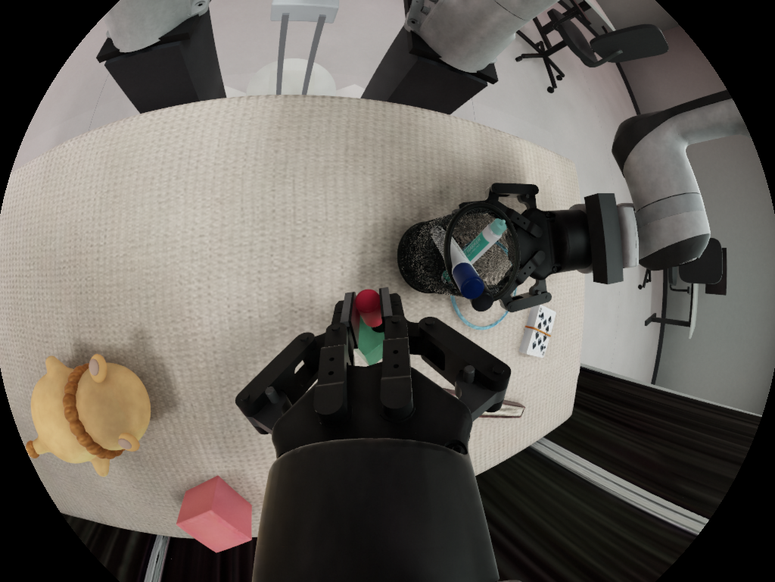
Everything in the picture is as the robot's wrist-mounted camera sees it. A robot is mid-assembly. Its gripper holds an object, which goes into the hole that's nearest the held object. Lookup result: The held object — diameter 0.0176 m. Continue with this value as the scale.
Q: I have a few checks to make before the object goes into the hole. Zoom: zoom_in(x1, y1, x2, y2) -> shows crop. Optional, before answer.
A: zoom_in(320, 240, 420, 340)
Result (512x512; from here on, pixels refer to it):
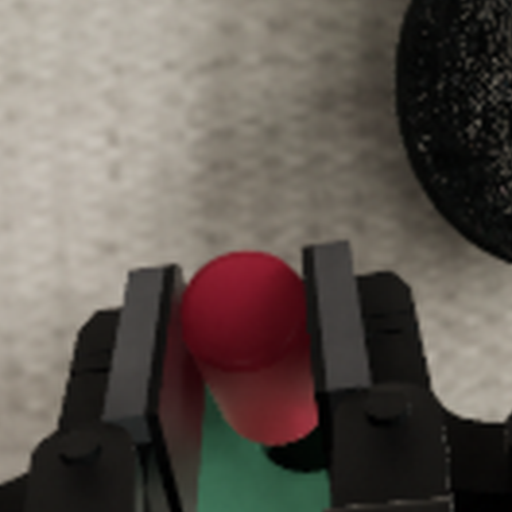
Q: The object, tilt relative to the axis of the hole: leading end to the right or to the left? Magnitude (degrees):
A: right, 2 degrees
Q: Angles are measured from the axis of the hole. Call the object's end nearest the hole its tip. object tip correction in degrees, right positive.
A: -2
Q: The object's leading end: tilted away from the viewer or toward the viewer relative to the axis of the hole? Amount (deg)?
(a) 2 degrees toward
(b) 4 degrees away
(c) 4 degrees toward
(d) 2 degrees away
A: b
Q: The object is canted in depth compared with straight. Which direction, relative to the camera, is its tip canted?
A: Away from the camera
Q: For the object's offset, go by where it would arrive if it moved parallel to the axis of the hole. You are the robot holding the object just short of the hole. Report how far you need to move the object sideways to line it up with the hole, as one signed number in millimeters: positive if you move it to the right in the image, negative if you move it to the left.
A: +4.0 mm
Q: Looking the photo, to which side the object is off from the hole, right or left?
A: Left
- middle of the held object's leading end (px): (275, 393)
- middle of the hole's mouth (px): (308, 419)
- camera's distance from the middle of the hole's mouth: 22.8 cm
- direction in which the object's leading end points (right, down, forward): [0.09, 0.42, 0.90]
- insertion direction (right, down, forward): [0.06, 0.49, 0.87]
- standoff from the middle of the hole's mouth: 13.4 mm
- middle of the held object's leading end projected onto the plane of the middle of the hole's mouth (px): (284, 426)
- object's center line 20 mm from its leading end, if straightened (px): (261, 336)
